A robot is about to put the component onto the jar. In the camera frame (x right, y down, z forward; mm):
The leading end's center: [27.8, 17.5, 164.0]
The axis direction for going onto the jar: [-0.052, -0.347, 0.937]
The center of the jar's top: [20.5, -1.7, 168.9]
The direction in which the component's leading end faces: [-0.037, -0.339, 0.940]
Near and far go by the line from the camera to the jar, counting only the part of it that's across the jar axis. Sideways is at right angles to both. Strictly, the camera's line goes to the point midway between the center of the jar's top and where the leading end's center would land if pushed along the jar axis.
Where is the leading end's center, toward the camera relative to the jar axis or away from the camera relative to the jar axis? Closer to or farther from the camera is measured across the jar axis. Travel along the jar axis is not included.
Away
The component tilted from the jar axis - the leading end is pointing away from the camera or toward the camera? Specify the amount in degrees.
1° away
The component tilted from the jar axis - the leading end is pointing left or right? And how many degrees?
1° right
